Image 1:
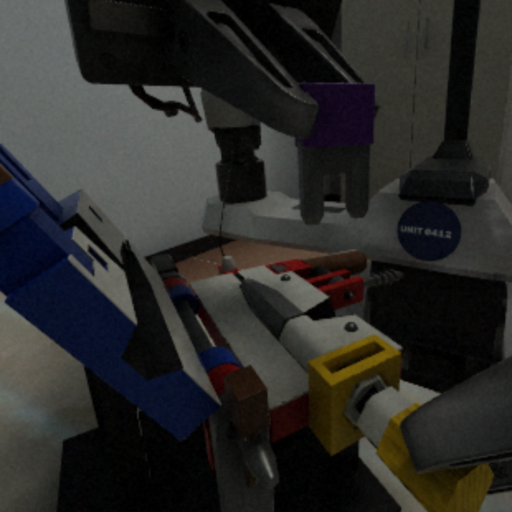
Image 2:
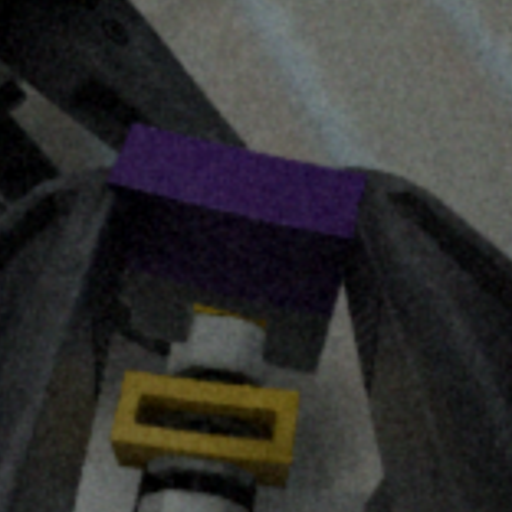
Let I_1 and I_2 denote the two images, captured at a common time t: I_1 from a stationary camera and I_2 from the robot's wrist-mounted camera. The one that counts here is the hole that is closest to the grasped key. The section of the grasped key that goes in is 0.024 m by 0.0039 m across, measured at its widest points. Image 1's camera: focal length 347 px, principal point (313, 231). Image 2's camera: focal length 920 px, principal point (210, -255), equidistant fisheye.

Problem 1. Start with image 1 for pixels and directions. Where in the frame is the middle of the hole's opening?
(354, 356)
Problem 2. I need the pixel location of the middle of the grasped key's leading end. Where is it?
(335, 220)
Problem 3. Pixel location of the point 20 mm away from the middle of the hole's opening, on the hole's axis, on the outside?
(355, 307)
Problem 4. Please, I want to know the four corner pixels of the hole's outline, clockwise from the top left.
(321, 363), (374, 341), (385, 349), (331, 373)
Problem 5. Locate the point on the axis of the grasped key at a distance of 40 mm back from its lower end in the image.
(334, 93)
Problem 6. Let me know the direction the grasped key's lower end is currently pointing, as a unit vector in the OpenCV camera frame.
[0.03, 0.96, 0.29]
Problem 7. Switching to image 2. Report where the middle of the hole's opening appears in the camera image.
(205, 418)
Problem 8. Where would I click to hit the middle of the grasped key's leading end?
(226, 350)
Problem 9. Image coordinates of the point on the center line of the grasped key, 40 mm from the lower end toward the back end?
(237, 193)
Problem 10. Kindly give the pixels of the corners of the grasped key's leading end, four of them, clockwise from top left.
(147, 320), (313, 360), (308, 377), (140, 336)
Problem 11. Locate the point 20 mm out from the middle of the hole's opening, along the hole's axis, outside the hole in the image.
(205, 381)
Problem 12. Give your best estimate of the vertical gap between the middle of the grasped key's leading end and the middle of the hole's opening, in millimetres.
50.5 mm
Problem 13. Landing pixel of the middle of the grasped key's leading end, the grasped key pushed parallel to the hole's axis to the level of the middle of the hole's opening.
(221, 453)
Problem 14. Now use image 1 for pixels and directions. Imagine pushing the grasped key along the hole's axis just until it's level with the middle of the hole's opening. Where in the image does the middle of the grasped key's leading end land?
(335, 350)
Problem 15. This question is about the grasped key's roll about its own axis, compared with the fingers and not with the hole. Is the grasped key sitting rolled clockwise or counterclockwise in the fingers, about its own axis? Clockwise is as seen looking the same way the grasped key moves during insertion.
clockwise
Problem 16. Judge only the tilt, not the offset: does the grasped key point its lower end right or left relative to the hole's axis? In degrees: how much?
0°
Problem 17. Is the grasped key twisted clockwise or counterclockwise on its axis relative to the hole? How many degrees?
clockwise, 8°
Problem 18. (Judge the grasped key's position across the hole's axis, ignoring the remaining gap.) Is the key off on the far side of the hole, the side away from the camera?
Yes
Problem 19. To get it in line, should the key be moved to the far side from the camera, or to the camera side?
To the camera side, 3.1 mm.
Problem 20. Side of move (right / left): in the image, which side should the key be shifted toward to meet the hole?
Right
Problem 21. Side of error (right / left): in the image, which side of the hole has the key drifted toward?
Left
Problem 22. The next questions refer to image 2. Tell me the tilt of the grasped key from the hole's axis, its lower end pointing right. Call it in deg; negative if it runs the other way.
-1
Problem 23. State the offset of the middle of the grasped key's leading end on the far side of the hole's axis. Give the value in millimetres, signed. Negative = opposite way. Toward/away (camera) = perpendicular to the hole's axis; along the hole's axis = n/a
-7.2
